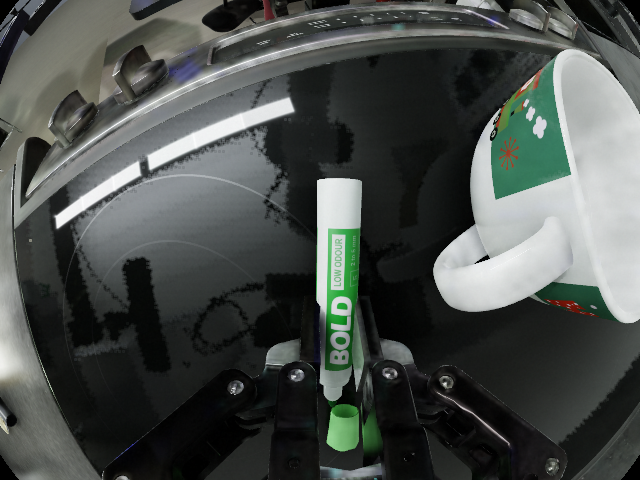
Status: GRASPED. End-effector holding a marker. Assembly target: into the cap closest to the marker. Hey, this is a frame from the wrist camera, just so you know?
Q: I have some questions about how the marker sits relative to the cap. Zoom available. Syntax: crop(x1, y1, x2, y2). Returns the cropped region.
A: crop(270, 330, 380, 440)
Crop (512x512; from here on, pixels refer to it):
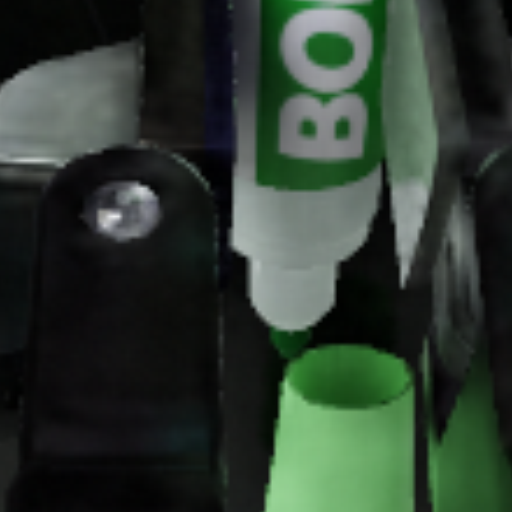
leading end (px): (289, 355)
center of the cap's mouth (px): (348, 375)
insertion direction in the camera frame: [-0.02, 1.00, -0.05]
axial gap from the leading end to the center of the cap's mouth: 5 mm
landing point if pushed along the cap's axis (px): (287, 392)
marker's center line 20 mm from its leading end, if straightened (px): (294, 204)
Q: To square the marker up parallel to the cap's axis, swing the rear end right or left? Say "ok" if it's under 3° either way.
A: ok
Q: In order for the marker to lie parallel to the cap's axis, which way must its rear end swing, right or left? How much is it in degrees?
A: 0.8° left
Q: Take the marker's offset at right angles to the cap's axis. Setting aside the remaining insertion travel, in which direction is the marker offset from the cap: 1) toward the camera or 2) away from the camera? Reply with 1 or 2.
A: 1
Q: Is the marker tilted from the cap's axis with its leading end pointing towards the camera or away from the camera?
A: away
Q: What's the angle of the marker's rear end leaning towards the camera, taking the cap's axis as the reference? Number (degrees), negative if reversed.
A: 9.6
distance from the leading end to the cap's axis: 8 mm
